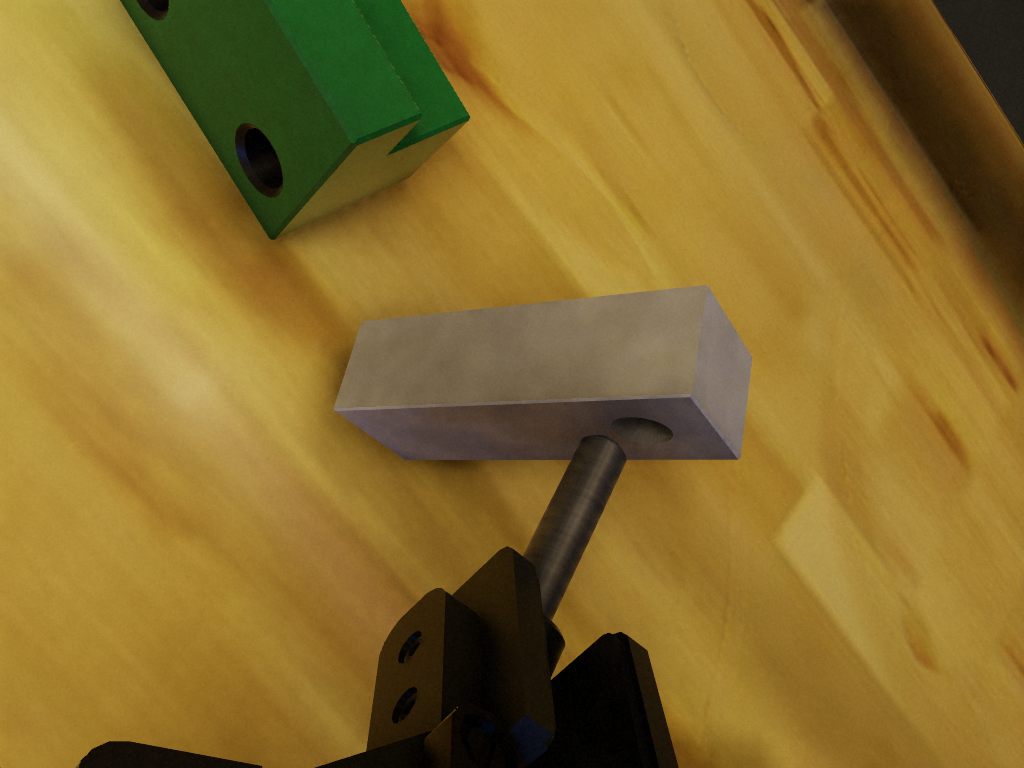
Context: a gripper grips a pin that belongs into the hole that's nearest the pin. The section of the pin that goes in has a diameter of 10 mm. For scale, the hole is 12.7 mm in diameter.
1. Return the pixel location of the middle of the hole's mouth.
x=641, y=430

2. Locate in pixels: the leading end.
x=606, y=445

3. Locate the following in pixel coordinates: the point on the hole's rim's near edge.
x=644, y=418

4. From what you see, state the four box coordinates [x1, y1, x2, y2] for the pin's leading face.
[583, 429, 629, 461]

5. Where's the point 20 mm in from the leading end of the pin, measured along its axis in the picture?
x=566, y=527

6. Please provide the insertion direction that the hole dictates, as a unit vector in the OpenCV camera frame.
[0.21, -0.89, 0.41]

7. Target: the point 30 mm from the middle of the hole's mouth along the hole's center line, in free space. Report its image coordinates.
x=617, y=573

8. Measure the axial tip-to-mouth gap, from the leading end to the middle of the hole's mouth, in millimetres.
4.9 mm

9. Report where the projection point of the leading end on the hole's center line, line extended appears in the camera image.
x=637, y=452

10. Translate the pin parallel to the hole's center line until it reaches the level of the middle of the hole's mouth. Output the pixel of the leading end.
x=610, y=423

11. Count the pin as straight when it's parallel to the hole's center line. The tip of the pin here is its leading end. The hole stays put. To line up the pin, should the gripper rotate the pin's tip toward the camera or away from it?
Rotate the tip 9° toward the camera.

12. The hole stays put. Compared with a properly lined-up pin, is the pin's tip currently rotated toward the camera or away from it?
The tip is rotated 9° away from the camera.

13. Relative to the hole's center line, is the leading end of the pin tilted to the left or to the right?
right

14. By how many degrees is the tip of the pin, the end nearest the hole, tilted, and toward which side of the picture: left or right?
13° to the right

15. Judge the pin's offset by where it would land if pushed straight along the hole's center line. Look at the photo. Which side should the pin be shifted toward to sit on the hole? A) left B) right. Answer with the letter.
B

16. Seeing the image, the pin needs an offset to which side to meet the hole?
The right
